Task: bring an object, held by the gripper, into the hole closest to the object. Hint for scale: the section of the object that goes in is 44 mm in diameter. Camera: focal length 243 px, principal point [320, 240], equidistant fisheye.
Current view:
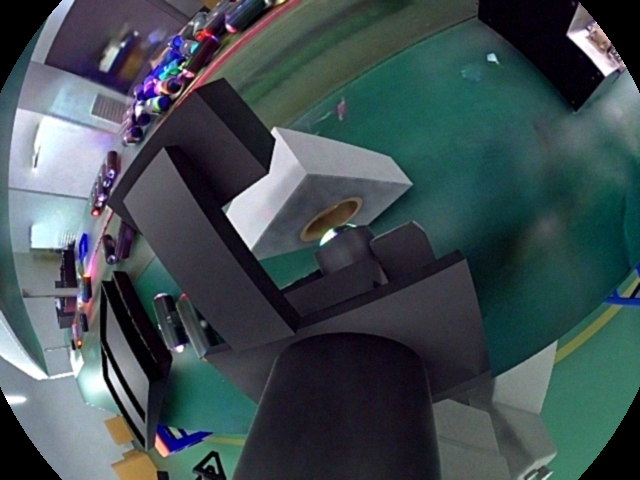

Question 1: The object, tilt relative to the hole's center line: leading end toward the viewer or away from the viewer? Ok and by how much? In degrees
Away, 1.3°
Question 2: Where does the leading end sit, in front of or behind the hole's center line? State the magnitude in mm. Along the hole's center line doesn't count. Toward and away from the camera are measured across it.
Hard to tell from this view: probably between 7 mm in front and 3 mm behind. A closer look or another angle would help.
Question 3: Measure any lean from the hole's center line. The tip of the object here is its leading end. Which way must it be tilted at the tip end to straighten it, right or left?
left
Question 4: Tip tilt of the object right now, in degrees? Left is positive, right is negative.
-3.9°
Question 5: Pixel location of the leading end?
[334, 229]
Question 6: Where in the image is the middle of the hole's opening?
[332, 220]
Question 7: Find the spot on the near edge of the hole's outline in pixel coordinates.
[326, 211]
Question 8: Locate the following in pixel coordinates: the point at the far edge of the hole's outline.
[336, 227]
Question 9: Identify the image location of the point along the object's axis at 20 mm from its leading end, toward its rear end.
[347, 253]
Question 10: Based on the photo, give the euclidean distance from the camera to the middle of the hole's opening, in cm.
17.8 cm
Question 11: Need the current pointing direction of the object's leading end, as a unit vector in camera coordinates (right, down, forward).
[-0.44, -0.85, 0.28]
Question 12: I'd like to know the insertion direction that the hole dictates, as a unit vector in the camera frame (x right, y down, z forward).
[-0.51, -0.82, 0.27]
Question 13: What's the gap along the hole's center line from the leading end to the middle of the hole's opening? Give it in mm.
7 mm
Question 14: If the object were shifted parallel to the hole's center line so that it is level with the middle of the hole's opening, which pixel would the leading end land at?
[329, 221]
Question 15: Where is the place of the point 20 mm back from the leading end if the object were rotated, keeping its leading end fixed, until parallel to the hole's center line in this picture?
[349, 252]
